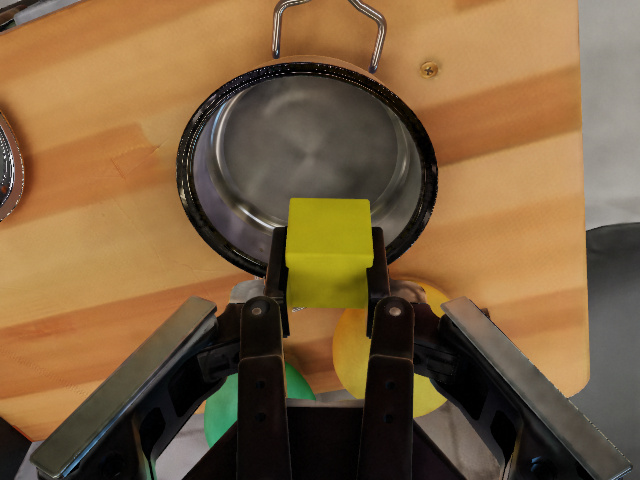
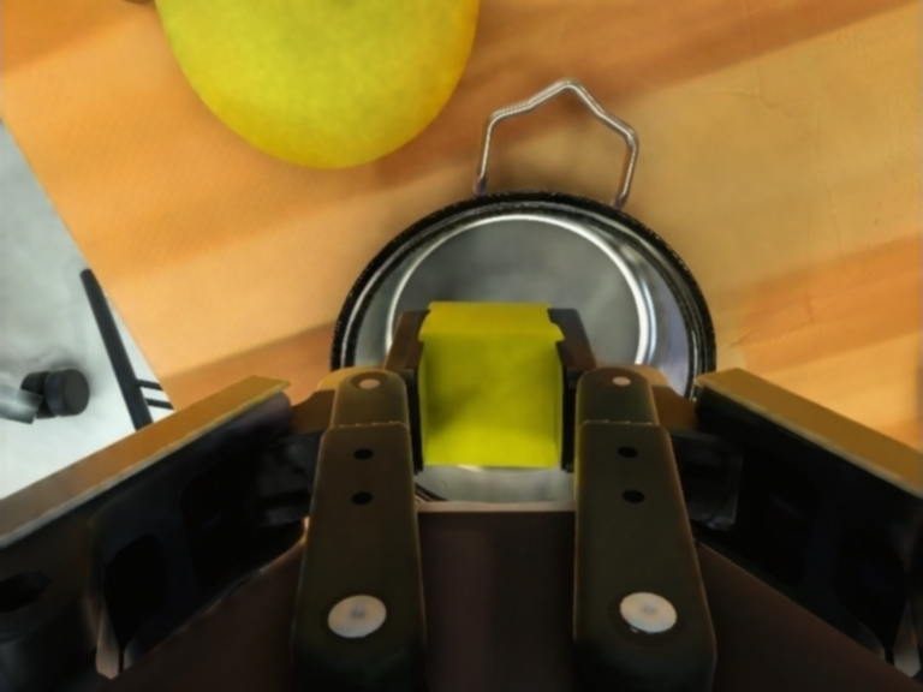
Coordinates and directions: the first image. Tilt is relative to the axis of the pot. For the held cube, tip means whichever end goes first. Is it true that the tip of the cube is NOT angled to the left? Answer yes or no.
no
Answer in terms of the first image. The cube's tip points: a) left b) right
a
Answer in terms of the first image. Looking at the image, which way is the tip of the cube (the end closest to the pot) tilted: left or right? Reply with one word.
left
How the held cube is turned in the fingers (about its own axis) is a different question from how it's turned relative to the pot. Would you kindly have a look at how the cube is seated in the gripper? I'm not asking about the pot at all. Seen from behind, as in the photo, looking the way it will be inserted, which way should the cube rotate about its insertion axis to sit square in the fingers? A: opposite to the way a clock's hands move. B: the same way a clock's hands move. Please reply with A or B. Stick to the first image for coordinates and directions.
A
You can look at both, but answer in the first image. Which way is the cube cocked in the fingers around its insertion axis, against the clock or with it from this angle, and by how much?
With the clock, 2°
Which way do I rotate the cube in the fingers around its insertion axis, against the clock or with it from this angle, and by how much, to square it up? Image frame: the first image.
Against the clock, 2°
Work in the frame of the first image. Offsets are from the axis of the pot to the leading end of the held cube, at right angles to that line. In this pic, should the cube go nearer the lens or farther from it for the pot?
Nearer
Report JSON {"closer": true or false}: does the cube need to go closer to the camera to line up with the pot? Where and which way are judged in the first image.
{"closer": true}
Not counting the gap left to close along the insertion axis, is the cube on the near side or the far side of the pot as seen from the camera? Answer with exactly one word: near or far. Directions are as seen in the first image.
far
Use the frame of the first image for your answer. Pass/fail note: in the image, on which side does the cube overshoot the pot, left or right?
Right
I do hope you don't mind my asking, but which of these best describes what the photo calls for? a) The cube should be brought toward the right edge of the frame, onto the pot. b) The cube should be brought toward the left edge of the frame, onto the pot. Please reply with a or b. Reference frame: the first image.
b
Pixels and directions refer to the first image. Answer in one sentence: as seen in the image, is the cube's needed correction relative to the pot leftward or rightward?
Its needed correction is leftward.
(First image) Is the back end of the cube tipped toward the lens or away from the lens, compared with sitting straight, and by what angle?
Away from the lens, 7°
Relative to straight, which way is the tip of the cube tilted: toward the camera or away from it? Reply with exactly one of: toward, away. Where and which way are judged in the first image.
toward
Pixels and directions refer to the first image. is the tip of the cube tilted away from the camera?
no
